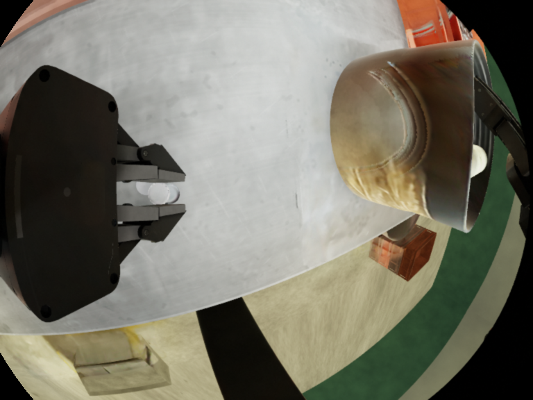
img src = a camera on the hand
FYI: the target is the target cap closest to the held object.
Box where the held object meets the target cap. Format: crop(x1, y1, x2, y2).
crop(110, 130, 210, 230)
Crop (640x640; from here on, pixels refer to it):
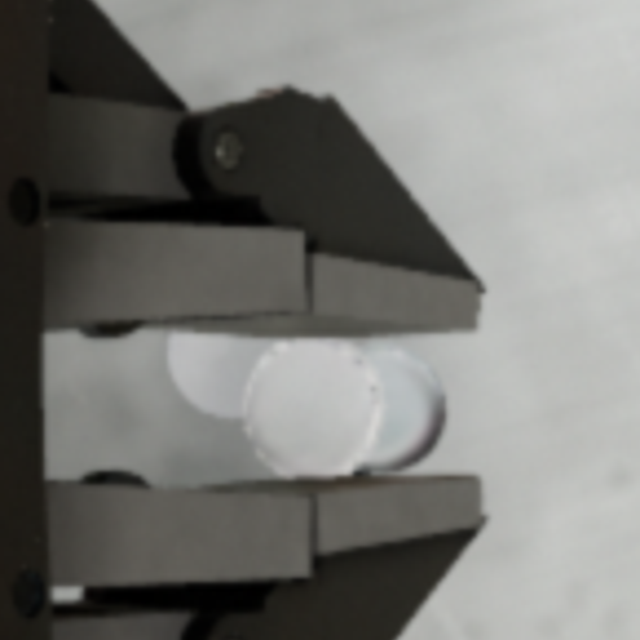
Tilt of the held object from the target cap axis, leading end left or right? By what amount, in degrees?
Can't tell exactly from this view: somewhere between 18 deg left and 13 deg right. I'd look again from closer, or from another side.
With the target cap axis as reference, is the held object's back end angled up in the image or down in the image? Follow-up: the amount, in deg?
Hard to tell from this view: somewhere between 29 deg up and 2 deg down. I'd look again from closer, or from another side.
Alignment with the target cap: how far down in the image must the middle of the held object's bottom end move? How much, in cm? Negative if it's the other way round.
0.6
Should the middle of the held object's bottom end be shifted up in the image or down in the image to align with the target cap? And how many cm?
Down, 0.6 cm
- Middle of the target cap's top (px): (381, 412)
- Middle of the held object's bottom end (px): (316, 408)
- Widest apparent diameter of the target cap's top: 131 px
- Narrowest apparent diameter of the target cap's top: 128 px
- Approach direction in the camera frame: [-0.42, -0.28, 0.87]
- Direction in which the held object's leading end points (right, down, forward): [-0.28, -0.07, 0.96]
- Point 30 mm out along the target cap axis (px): (380, 473)
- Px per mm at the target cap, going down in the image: 6.7
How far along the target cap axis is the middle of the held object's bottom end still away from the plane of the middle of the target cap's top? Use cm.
Unclear when looking along the axis: roughly 0.1 to 2.3 cm. A look from the side would settle it.
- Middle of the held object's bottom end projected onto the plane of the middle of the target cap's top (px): (323, 376)
